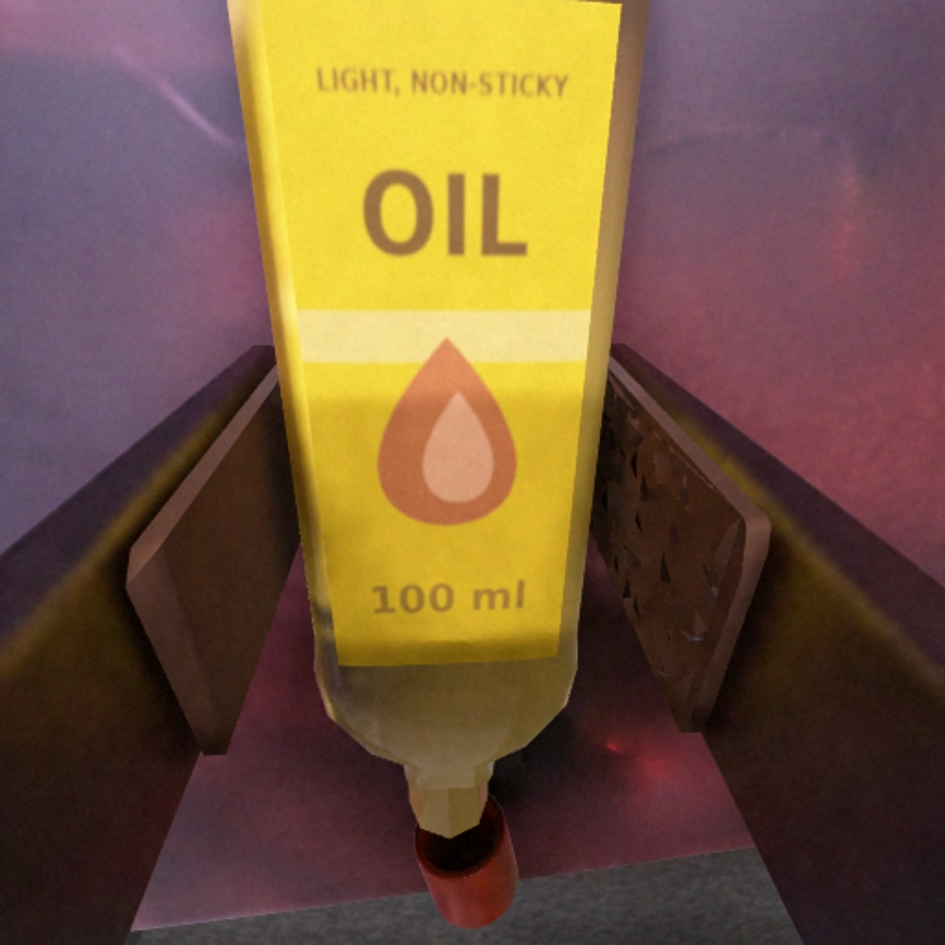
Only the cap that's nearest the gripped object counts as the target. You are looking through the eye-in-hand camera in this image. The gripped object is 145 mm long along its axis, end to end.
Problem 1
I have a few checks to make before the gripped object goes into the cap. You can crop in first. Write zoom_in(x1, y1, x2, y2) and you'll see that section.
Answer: zoom_in(230, 530, 640, 940)
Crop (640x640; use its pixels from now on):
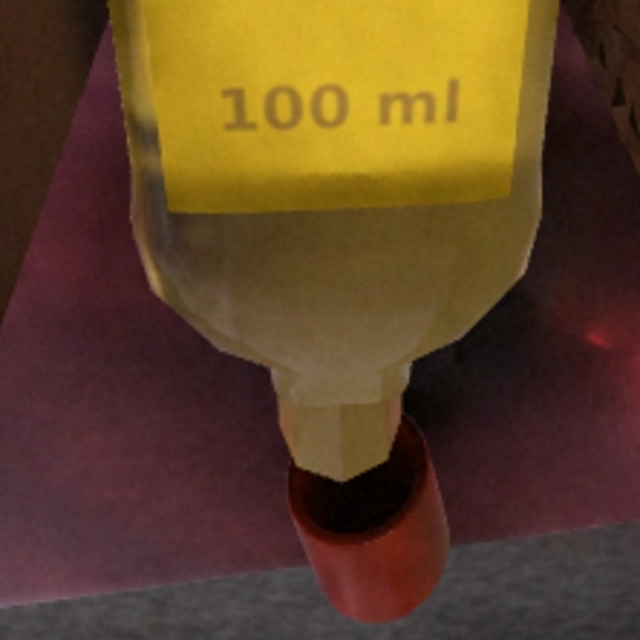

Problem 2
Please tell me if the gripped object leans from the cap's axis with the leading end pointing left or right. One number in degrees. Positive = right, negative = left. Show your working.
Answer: Leading end at [340, 420]
50 mm back along its center line: [337, 110]
If it were straight, that would be at [242, 118]
The difference has a component of 91.8 px right
At about 9.49 px/mm, that's 91.8 / 9.49 = 9.7 mm
Its rear end leans asin(9.7 / 50) = 11° that way, so its leading end points left
Answer: -11

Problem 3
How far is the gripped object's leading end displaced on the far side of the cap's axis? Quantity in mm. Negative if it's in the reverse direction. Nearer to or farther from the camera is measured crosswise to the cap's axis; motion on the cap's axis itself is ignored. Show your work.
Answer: Leading end at [340, 420], cap at [355, 466]
Gap along the axis ≈ 12.1 mm
Pushed straight in, it lands at [358, 477]
Its miss has a component of 10.9 px to the near side
Scale that way ≈ 7.02 px/mm
Offset = 10.9 / 7.02 = 1.6 mm
Answer: -1.6
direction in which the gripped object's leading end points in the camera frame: [-0.01, 0.91, 0.42]
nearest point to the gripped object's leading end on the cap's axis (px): [337, 410]
